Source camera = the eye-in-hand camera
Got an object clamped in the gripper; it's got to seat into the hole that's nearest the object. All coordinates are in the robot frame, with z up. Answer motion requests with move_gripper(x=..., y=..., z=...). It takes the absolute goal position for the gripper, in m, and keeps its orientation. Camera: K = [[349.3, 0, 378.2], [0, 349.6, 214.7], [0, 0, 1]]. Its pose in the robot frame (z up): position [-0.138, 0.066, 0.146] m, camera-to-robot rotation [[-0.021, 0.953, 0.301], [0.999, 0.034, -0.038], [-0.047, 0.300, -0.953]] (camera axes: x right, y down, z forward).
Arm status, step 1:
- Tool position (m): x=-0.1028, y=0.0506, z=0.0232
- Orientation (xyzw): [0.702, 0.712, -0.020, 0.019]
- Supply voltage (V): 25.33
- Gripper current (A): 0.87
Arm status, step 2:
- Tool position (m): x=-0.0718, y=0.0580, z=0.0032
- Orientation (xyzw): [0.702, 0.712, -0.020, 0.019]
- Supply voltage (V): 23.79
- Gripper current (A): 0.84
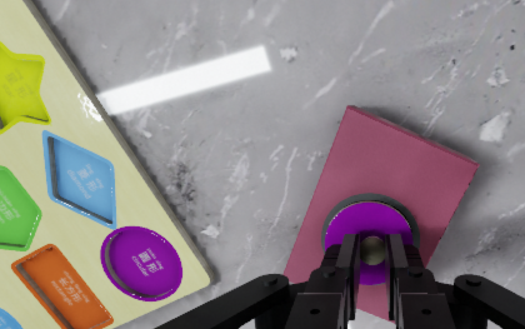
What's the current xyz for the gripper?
x=-0.0718, y=0.0580, z=0.0032
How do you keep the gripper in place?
move_gripper(x=-0.0718, y=0.0580, z=0.0032)
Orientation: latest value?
[0.702, 0.712, -0.020, 0.019]
